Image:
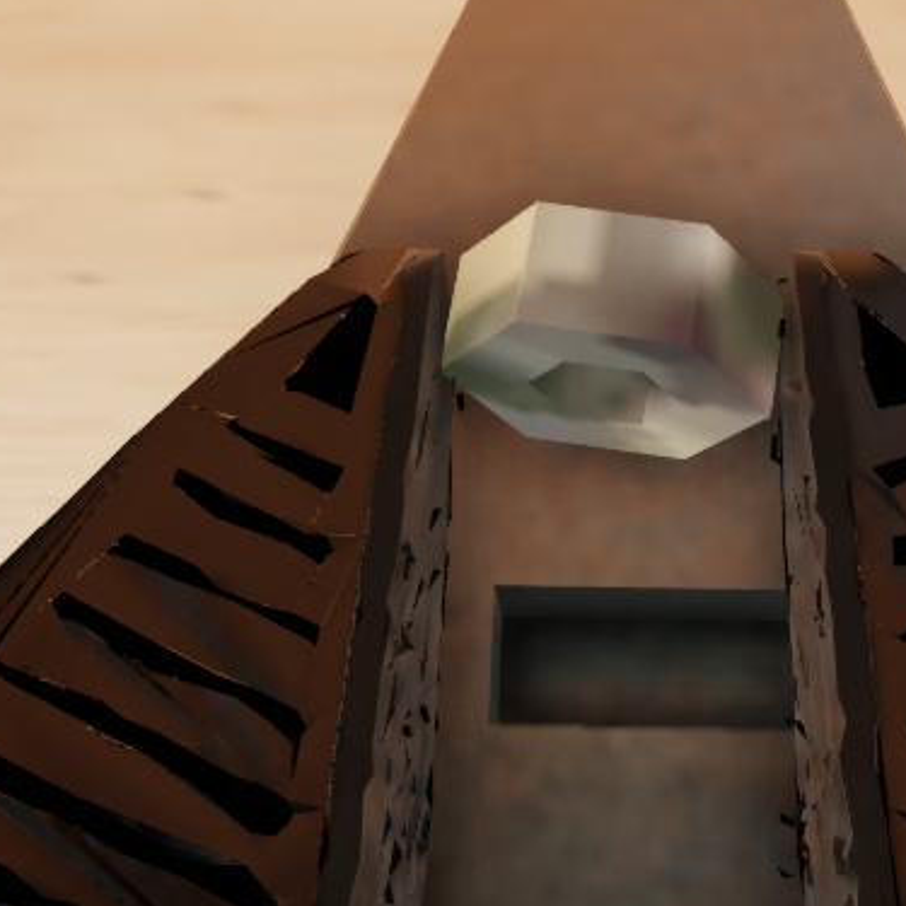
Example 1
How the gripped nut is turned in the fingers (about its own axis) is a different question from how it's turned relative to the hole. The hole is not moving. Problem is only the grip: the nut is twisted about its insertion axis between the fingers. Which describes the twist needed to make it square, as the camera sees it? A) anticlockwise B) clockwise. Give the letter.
A
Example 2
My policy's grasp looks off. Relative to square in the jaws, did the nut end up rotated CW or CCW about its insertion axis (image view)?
CW
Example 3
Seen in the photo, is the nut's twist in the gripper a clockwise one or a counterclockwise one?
It's a clockwise twist.
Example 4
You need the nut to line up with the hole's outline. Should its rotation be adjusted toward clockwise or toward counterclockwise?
It should be adjusted toward counterclockwise.
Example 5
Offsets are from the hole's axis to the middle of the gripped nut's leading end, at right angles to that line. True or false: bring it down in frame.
True
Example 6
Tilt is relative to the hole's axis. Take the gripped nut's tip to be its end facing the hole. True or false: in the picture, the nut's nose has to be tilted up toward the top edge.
True
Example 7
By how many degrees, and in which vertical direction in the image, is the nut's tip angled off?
6° down
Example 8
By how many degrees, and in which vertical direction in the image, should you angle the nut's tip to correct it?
6° up
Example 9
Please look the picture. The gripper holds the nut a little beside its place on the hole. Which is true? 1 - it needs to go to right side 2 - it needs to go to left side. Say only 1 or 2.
1
